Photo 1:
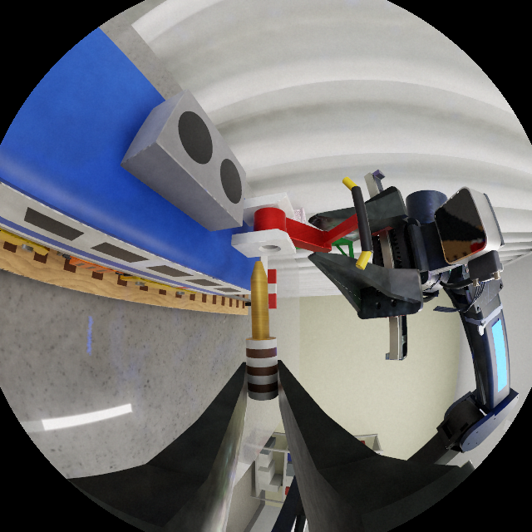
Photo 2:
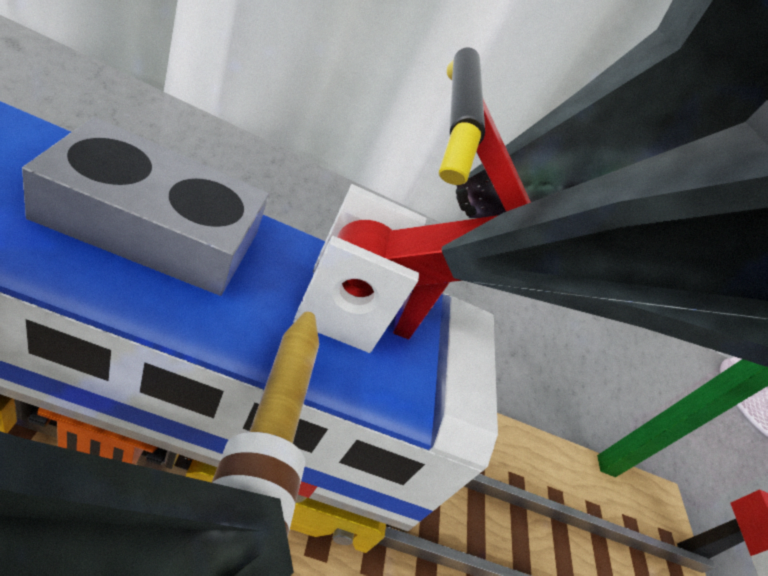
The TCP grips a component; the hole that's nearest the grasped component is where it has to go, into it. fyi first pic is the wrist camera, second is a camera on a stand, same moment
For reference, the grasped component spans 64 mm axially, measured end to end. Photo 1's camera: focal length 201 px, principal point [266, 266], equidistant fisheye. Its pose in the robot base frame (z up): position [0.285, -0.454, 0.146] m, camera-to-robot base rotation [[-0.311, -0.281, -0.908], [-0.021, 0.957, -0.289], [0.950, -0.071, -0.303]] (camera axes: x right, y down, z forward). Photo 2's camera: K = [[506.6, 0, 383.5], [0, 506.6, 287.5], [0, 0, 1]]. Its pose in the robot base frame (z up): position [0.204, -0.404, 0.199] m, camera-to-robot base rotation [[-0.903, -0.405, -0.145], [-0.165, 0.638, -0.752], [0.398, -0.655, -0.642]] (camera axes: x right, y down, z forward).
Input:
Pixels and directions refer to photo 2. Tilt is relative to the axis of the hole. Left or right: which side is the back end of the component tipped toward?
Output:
Right
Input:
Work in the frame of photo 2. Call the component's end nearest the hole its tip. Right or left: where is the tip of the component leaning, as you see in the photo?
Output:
left
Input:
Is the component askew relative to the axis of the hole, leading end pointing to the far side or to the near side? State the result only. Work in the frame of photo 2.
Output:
Far side
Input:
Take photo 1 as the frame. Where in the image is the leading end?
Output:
[258, 261]
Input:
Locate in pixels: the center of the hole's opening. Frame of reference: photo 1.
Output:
[270, 248]
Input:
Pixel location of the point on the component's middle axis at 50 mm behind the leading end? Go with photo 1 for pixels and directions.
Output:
[262, 368]
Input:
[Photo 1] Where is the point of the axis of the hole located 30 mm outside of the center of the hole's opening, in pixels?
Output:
[268, 306]
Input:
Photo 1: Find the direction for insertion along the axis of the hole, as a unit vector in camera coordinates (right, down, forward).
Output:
[0.03, -0.97, 0.25]
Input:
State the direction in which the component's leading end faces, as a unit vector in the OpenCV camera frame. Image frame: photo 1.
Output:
[-0.04, -0.97, 0.25]
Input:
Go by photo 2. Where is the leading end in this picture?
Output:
[308, 316]
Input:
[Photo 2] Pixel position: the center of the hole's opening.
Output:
[356, 295]
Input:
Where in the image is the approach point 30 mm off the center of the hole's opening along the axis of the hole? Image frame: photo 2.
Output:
[327, 398]
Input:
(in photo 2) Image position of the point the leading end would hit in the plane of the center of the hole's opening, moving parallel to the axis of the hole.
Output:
[318, 288]
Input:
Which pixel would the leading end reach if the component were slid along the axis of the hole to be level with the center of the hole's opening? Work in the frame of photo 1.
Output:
[259, 243]
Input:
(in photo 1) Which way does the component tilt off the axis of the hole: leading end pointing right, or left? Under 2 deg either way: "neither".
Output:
Left
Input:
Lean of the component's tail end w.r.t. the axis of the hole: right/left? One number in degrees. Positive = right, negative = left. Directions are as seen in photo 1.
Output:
4
